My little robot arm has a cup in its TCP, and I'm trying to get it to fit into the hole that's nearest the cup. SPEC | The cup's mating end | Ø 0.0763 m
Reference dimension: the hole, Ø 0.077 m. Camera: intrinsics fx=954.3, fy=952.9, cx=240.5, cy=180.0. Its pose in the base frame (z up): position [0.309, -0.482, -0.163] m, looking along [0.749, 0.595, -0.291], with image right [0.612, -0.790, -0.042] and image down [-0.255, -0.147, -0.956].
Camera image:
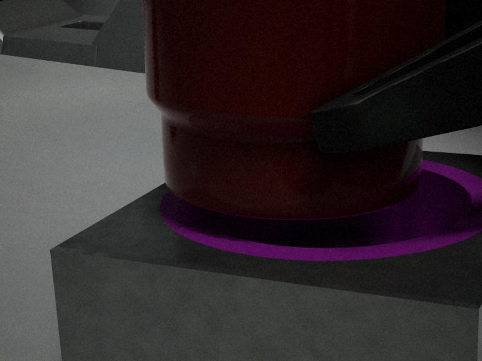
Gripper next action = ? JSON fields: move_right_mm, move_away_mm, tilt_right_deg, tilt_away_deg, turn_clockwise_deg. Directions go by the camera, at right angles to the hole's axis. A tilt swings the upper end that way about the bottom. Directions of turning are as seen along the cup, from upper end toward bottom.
{"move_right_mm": 10.1, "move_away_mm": 2.8, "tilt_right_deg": -2, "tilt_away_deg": -1, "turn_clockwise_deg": 0}
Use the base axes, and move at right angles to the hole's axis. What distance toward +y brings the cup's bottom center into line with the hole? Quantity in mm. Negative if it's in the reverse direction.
-6.8
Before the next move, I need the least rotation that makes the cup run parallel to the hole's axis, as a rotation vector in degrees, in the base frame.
[-1, -2, 0]
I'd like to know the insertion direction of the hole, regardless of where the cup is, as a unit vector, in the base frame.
[0.00, 0.00, -1.00]
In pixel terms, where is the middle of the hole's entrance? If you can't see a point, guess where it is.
x=328, y=197
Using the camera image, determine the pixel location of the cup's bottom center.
x=291, y=181
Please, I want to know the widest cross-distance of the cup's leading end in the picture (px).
252
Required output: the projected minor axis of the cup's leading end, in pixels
72
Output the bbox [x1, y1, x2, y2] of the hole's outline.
[189, 159, 471, 247]
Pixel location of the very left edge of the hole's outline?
x=190, y=200
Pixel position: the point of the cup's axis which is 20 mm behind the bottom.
x=292, y=109
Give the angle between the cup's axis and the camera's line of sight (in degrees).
73.6
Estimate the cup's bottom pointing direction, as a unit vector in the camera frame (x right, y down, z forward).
[0.01, 0.96, 0.28]
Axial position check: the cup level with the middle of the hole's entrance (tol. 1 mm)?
No
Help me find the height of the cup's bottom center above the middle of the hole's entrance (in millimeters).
5.7
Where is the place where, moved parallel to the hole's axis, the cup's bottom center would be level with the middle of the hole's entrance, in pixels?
x=291, y=201
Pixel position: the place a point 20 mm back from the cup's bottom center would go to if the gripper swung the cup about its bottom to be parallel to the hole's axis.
x=289, y=110
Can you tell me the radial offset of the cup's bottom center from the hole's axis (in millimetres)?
10.5
